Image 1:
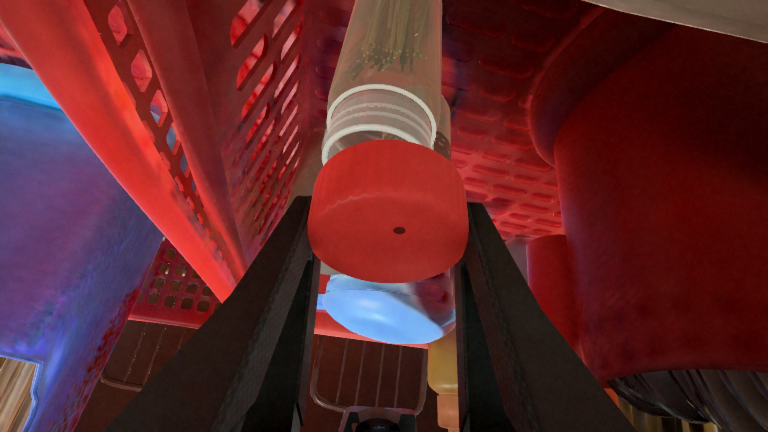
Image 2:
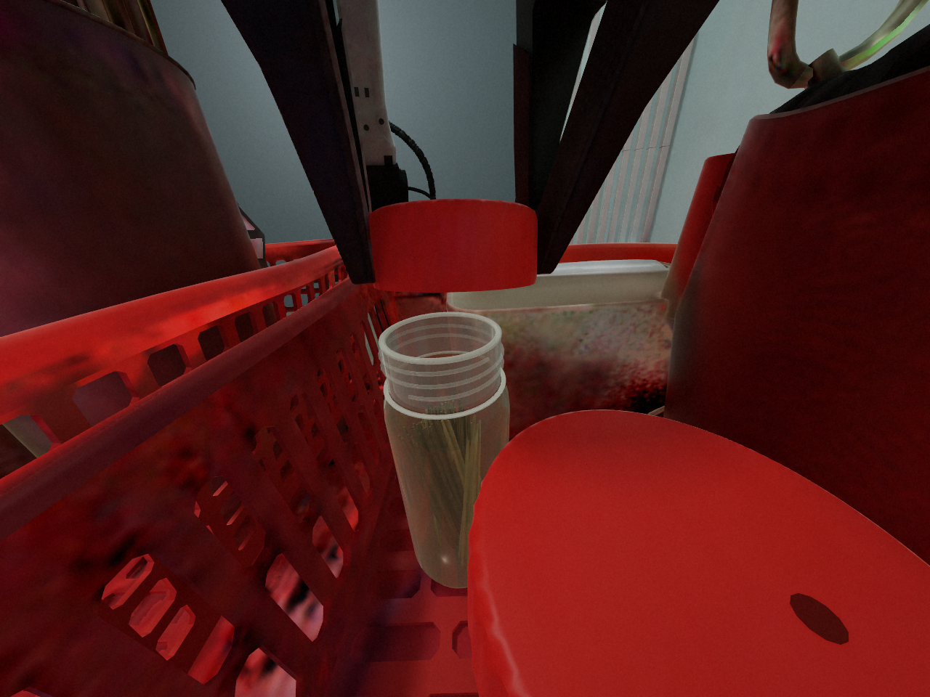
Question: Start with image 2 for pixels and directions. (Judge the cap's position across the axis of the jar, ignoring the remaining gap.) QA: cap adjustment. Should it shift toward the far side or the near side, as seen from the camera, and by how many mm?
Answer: Near side, 2.7 mm
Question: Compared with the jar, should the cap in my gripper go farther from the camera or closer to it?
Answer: It should go closer to the camera.
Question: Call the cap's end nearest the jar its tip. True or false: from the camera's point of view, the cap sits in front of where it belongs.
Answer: False
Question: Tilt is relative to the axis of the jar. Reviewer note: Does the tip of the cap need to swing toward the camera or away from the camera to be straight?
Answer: The tip needs to swing 7.9° away from the camera.
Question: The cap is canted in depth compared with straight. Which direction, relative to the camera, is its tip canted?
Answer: Toward the camera
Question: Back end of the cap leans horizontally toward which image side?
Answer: Right
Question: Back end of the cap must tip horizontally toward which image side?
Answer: Left
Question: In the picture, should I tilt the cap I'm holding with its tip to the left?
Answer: No
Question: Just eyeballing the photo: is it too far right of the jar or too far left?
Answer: It's too far right.
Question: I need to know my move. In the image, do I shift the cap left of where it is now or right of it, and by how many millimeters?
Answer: Left of it, 5.0 mm
